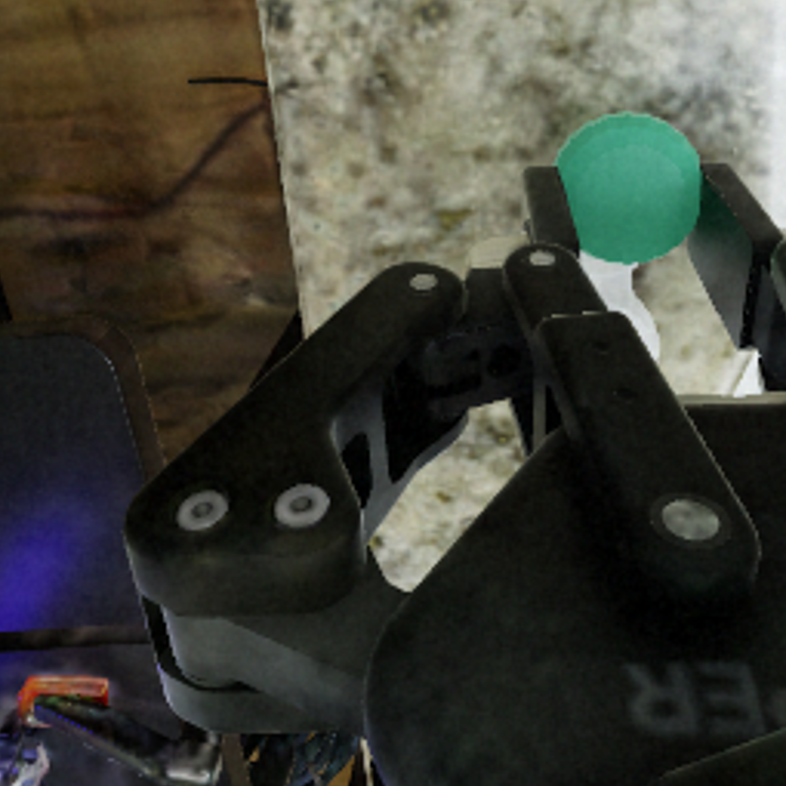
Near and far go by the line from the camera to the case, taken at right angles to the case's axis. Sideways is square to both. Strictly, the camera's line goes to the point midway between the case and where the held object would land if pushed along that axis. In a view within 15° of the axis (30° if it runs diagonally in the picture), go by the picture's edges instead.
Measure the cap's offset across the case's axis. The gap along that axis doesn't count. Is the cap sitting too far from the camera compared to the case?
No
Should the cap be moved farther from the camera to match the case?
Yes
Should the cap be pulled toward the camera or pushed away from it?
pushed
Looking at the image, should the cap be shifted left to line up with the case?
Yes
